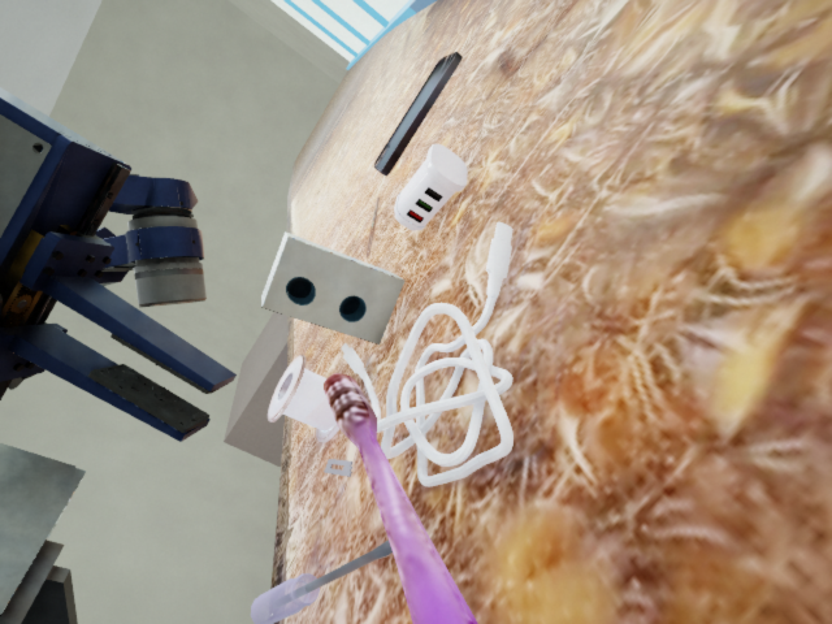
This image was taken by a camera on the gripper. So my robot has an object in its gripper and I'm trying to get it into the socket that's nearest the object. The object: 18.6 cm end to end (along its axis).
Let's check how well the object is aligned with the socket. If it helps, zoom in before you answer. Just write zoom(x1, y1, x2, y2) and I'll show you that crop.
zoom(180, 220, 480, 520)
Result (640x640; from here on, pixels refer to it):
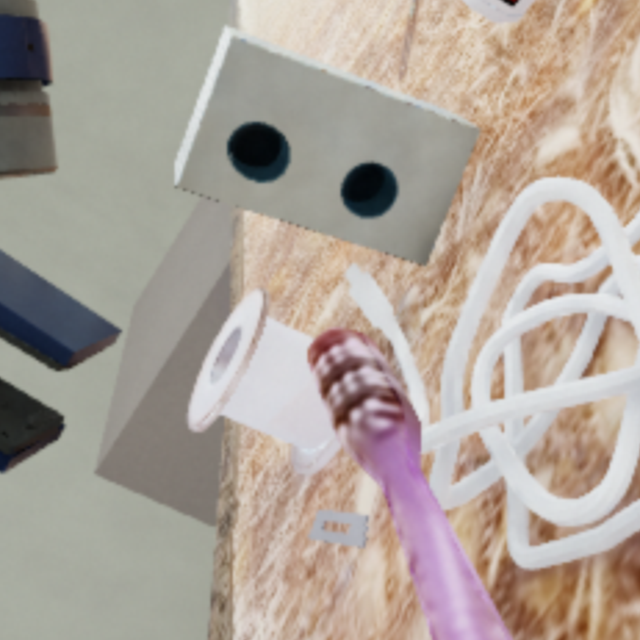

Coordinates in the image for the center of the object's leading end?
(338, 342)

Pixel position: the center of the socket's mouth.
(259, 152)

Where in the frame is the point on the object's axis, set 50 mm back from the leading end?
(425, 537)

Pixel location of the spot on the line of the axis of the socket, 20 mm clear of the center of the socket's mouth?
(264, 166)

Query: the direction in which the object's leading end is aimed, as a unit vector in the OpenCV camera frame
[-0.38, -0.43, 0.82]

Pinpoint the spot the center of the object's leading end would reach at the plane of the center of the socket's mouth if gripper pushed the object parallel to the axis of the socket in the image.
(262, 163)

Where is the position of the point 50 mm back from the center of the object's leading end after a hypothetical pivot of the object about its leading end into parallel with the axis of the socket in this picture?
(395, 478)

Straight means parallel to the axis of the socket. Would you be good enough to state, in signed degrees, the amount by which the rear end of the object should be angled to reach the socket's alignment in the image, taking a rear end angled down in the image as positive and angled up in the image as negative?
-13°

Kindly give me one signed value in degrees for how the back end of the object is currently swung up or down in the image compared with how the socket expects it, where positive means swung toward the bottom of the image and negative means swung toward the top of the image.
+13°

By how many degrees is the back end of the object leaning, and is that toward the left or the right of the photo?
5°, toward the right.

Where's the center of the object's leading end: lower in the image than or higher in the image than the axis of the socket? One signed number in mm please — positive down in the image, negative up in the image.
3.7

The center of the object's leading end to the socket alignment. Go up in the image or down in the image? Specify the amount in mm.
up, 3.7 mm
